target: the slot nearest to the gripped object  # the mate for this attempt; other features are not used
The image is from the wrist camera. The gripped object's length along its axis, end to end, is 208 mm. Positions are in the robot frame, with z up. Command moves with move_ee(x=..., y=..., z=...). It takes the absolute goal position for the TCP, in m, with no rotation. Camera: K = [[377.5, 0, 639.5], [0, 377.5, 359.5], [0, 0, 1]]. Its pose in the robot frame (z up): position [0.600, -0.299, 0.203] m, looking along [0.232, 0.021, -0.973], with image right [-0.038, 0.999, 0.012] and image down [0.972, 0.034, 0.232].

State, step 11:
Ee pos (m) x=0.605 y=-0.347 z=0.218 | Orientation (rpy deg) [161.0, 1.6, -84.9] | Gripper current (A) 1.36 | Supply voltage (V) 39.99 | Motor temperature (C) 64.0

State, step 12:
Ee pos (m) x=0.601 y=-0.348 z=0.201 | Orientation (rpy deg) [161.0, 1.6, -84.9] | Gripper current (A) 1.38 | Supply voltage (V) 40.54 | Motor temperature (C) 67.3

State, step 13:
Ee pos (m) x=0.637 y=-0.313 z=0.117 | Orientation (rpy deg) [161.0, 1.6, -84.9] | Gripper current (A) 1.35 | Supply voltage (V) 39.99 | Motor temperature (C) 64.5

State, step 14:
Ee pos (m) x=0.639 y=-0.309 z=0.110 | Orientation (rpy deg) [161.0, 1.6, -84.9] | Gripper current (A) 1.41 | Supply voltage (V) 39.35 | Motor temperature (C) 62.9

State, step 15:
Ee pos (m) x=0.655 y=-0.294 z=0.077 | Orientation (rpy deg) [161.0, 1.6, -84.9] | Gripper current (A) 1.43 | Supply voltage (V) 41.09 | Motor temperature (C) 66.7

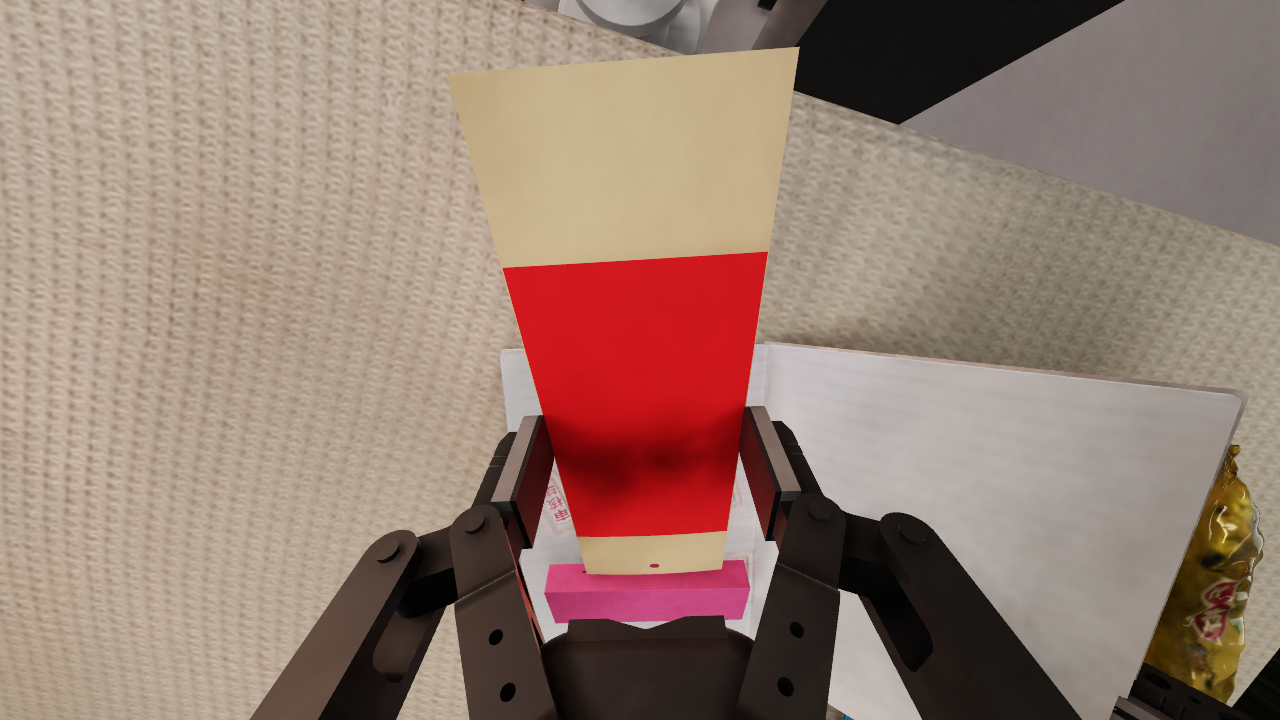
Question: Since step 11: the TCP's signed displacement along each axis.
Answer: x=0.050 y=0.053 z=-0.141
